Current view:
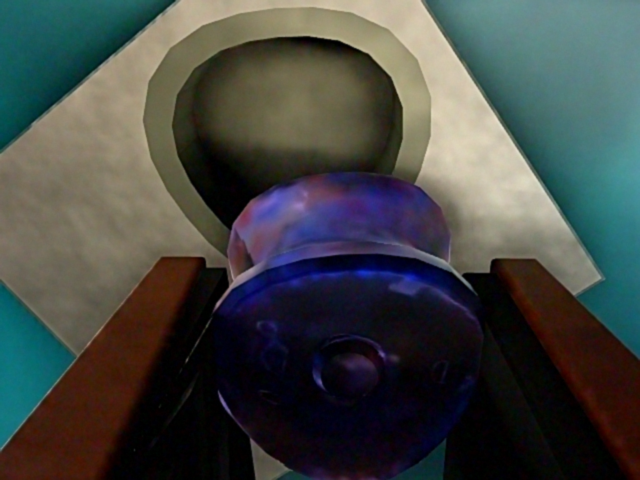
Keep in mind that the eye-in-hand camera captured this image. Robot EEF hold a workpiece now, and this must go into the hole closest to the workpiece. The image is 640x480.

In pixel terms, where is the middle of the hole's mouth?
(289, 147)

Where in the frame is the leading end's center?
(340, 264)

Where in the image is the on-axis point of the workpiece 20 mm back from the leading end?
(348, 371)

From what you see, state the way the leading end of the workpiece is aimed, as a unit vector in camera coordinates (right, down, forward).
[-0.01, -0.40, 0.91]

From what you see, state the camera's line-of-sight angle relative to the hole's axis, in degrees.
12 degrees

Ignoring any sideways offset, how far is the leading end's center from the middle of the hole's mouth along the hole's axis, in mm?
Hard to tell from nearly end-on: about 1 to 12 mm. A look from the side would settle it.

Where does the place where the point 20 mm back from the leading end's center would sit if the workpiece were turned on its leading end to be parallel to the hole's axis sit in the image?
(343, 358)

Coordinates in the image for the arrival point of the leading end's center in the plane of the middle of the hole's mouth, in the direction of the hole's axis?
(339, 245)

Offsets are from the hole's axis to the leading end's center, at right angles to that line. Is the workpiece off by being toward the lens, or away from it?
Away from the lens, 11.4 mm.

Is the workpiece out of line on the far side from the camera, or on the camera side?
On the far side from the camera, 11.4 mm.

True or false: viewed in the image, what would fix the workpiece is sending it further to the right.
False

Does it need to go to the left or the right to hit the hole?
left

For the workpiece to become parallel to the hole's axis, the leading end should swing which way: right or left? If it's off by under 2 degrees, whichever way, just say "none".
none

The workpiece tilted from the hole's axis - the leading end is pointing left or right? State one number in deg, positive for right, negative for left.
-1
